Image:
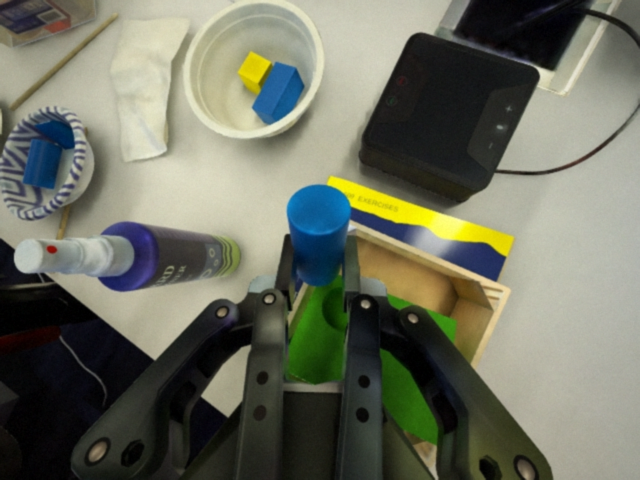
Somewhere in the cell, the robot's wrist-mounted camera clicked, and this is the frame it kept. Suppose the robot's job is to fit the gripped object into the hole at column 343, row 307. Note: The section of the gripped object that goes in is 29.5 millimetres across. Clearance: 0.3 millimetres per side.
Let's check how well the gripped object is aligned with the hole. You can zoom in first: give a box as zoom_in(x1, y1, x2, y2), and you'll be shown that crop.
zoom_in(200, 160, 380, 340)
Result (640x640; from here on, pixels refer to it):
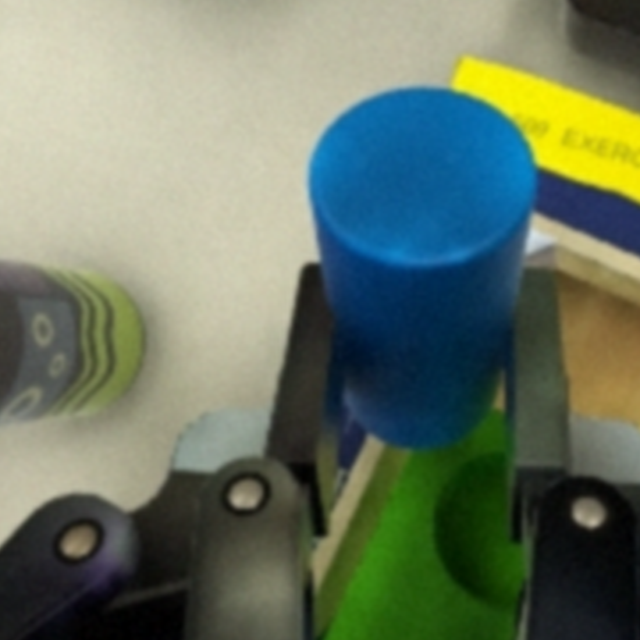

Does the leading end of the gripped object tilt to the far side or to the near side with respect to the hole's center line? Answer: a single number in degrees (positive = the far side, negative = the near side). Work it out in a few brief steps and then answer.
If it were straight, the gripped object would be seen about 26° from end-on
It's seen about 26° from end-on
Its back end leans 26 - 26 = 0°
Final answer: 0

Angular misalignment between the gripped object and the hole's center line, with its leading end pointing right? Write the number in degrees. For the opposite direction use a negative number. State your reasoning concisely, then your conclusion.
Leading end at [420, 376]
50 mm back along its center line: [421, 211]
If it were straight, that would be at [418, 214]
The difference has a component of 2.2 px right
At about 7.39 px/mm, that's 2.2 / 7.39 = 0.3 mm
Its back end leans asin(0.3 / 50) = 0° that way
Final answer: 0

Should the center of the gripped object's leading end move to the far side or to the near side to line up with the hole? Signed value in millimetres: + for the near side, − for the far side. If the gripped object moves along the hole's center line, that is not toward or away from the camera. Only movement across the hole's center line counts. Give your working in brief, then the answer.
Leading end at [420, 376], hole at [510, 525]
Gap along the axis ≈ 22.1 mm
Pushed straight in, it lands at [421, 423]
Its miss has a component of 91.2 px to the far side
Scale that way ≈ 4.85 px/mm
Offset = 91.2 / 4.85 = 18.8 mm
Final answer: 18.8

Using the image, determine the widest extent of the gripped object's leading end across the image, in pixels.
158 px

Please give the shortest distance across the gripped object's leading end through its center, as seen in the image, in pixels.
144 px

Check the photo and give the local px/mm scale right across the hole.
5.2
